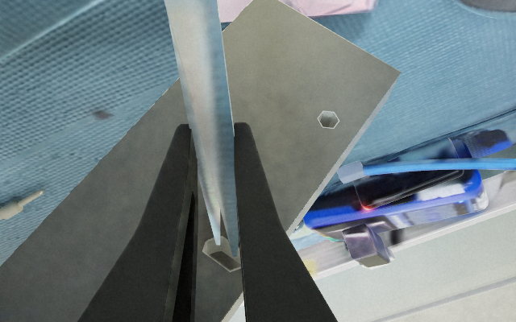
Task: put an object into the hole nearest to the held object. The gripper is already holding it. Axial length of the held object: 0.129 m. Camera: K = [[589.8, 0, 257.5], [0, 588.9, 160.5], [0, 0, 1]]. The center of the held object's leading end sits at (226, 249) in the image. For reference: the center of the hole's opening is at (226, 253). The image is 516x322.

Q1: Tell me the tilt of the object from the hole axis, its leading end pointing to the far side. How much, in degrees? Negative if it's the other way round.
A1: -1
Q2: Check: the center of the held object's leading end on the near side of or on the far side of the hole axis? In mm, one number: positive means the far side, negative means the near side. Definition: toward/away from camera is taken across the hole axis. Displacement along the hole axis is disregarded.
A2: 0
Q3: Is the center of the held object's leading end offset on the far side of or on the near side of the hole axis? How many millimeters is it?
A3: 0 mm
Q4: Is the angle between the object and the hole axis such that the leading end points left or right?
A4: right
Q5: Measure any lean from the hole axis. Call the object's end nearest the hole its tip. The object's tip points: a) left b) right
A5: b
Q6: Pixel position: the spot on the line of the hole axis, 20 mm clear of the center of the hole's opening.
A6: (228, 235)
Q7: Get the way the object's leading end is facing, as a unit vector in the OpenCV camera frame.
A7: [0.00, 0.46, 0.89]
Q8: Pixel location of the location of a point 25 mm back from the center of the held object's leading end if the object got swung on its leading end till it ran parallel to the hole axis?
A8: (228, 224)
